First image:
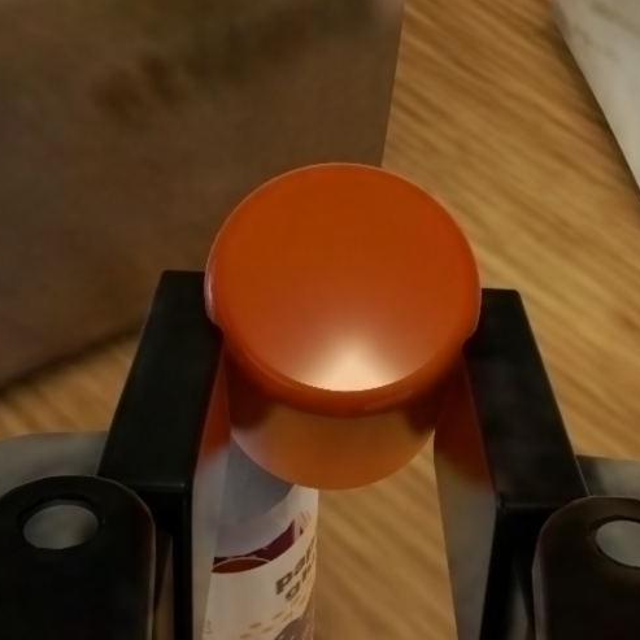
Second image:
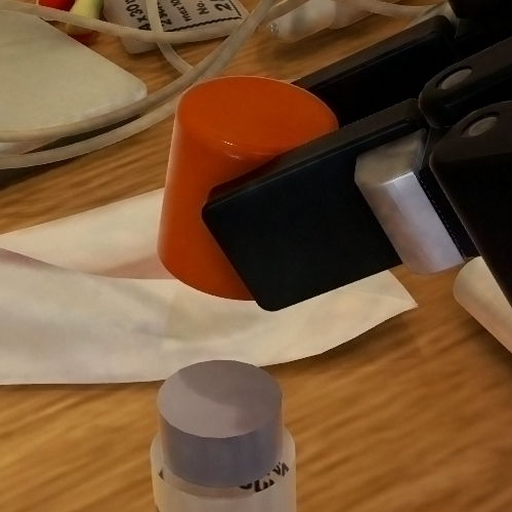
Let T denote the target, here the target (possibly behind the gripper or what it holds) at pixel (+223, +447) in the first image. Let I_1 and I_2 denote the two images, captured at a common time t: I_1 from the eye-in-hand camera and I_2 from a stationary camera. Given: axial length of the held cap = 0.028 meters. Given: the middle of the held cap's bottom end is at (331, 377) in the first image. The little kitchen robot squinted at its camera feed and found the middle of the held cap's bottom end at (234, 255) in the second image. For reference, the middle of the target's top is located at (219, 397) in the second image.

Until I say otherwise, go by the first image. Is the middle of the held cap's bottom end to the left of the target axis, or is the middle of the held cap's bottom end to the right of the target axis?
right
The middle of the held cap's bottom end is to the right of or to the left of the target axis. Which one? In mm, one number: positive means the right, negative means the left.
13
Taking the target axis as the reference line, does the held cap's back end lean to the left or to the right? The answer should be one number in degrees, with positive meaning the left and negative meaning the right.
-1
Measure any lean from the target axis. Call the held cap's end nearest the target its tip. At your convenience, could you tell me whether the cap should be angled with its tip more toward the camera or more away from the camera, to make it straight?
Toward
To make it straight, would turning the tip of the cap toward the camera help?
Yes
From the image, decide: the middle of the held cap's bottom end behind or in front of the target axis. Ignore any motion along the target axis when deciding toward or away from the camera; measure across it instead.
in front
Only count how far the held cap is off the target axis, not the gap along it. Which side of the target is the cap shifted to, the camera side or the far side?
The camera side, 1 mm.
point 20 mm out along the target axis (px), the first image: (215, 370)
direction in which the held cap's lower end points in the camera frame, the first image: [-0.07, 0.42, 0.91]
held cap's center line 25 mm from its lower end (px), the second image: (257, 126)
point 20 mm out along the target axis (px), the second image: (214, 300)
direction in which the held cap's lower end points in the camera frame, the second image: [-0.08, 0.81, 0.59]
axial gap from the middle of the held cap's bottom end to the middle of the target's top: 20 mm
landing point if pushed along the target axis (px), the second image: (238, 351)
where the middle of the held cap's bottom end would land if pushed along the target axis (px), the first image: (326, 453)
